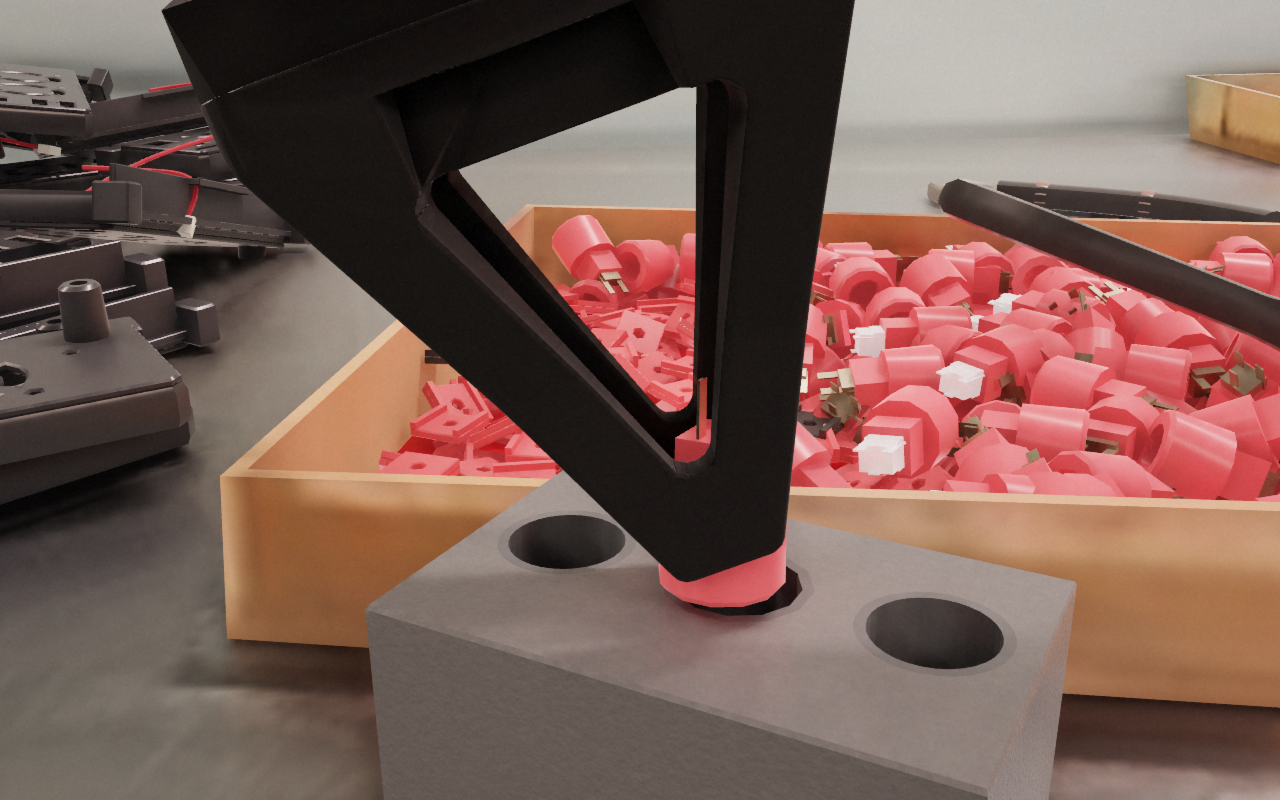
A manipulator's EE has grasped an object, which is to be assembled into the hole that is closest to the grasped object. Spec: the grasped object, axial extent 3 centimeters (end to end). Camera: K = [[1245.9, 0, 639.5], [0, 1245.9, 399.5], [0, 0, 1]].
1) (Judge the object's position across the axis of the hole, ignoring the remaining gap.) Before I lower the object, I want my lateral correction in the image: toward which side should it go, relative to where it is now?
The right.
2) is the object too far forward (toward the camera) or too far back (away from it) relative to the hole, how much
too far forward, 3.6 mm
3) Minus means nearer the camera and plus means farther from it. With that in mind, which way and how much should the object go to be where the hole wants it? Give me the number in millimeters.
+3.6 mm
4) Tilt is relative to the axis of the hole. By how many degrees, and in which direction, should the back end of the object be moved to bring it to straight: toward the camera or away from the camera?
5°, toward the camera
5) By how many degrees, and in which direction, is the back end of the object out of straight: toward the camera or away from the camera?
5°, away from the camera
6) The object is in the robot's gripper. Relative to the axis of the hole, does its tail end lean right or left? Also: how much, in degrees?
0°
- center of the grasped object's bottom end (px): (721, 582)
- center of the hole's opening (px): (737, 582)
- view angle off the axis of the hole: 61°
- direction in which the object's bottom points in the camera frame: [0.00, 0.96, 0.28]
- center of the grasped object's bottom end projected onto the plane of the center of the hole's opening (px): (721, 595)
